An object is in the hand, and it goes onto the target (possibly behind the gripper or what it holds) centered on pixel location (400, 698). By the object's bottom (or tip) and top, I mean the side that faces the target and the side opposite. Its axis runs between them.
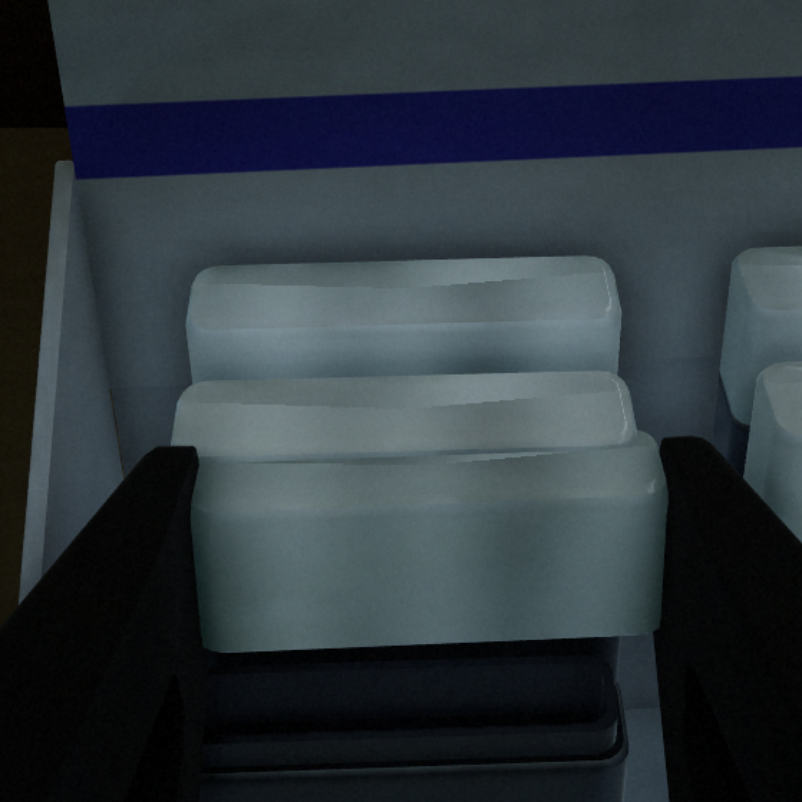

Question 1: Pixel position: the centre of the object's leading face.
(431, 606)
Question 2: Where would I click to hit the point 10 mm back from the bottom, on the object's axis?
(428, 489)
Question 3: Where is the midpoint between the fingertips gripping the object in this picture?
(430, 507)
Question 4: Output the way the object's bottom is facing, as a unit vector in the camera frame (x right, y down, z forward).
[0.01, 0.91, 0.42]
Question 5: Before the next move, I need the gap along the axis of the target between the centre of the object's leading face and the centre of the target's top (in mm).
5.6 mm
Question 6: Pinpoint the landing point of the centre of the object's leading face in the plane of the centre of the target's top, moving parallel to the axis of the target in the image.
(431, 659)
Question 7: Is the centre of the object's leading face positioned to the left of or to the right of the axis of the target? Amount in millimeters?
Right, 2.2 mm
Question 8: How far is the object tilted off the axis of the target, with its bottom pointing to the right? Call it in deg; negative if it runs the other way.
0.8
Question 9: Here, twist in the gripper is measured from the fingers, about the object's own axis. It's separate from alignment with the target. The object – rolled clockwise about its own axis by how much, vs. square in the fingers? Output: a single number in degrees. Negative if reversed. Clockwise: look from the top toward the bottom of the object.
-1.0
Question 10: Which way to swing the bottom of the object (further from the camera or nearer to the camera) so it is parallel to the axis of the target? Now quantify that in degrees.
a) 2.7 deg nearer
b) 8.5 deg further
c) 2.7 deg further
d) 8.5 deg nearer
b
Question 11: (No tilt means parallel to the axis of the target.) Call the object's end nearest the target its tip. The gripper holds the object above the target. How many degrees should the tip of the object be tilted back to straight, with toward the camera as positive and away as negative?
-8.5°
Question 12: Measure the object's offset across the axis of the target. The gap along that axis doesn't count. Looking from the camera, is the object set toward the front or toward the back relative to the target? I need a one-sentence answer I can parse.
It is set toward the back.
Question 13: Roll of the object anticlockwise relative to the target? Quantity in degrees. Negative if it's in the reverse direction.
0.5
